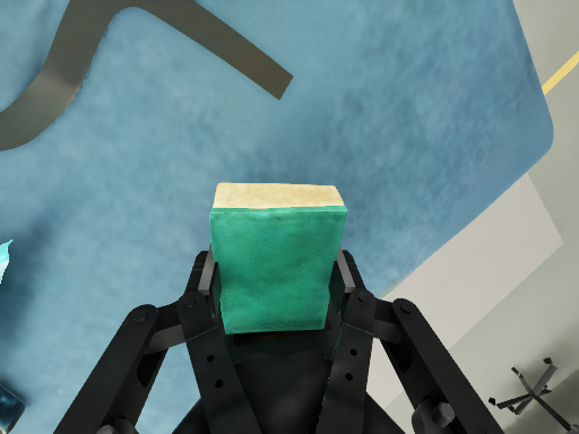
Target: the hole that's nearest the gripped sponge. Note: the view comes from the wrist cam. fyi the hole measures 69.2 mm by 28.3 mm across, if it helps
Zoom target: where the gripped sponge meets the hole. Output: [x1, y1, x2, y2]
[100, 110, 400, 410]
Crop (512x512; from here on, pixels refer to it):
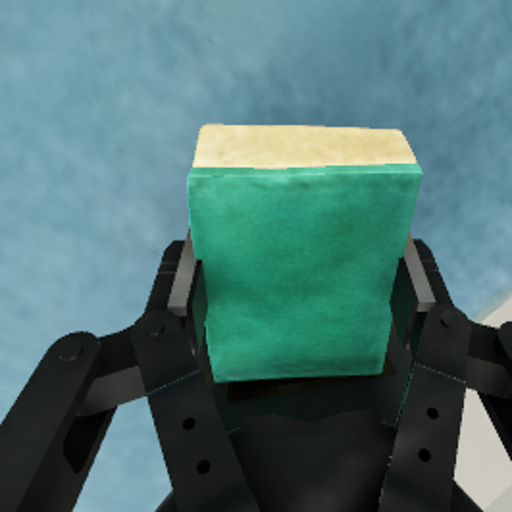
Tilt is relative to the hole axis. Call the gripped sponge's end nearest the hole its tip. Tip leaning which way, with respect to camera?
Away from the camera.
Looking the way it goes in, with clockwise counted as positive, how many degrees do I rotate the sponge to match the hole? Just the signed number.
-9
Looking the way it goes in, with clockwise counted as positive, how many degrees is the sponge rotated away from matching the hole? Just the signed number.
+9
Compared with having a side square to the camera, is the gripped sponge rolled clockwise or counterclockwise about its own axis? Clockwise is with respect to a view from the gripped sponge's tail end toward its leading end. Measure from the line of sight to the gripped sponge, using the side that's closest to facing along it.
Counterclockwise
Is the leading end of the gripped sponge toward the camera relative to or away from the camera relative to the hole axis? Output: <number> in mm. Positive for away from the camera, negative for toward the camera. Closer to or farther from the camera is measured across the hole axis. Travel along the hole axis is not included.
+2.5
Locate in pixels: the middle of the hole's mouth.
(308, 361)
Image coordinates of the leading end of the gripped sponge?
(297, 351)
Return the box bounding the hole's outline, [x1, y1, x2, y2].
[223, 328, 397, 403]
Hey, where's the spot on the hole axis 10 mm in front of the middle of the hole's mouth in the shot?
(309, 343)
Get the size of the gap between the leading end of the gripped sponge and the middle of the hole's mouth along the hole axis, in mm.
3.1 mm
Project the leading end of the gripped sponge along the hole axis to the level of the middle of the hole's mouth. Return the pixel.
(297, 357)
